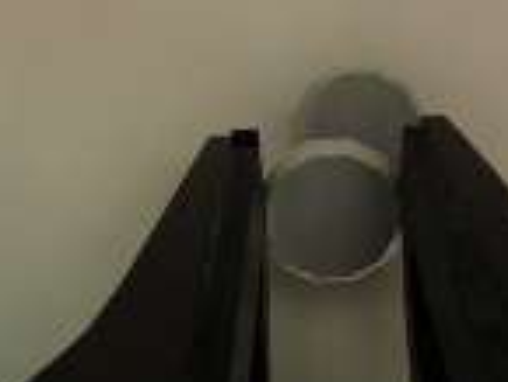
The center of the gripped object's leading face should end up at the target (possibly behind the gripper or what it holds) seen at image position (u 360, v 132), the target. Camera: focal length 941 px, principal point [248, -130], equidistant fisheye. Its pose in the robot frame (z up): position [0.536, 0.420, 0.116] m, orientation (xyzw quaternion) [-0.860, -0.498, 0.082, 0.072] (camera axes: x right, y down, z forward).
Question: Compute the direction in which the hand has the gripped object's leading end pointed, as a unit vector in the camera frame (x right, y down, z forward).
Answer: [0.06, 0.07, 1.00]

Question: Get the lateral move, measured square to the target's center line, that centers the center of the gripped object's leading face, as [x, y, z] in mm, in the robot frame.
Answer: [-5.2, 6.9, 0.0]

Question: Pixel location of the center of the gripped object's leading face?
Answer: [331, 206]

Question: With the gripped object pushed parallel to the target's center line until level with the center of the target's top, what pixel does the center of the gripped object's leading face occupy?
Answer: [330, 198]

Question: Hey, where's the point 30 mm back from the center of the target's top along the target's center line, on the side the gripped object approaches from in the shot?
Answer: [376, 156]

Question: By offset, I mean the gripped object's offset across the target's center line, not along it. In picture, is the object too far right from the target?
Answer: No

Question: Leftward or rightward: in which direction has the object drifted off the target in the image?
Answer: Leftward

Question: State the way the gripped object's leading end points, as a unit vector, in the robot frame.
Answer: [-0.12, 0.06, -0.99]

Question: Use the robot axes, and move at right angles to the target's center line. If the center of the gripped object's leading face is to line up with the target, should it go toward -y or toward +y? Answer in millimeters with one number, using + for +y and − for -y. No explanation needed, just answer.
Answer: 6.9

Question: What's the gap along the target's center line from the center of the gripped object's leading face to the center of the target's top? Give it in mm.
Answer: Can't tell exactly when looking along the axis: roughly 0 to 9 mm. A side view would help.

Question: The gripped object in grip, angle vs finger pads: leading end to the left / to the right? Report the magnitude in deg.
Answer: 0°

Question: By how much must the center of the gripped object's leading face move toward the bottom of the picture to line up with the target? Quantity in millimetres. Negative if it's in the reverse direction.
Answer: -7.9
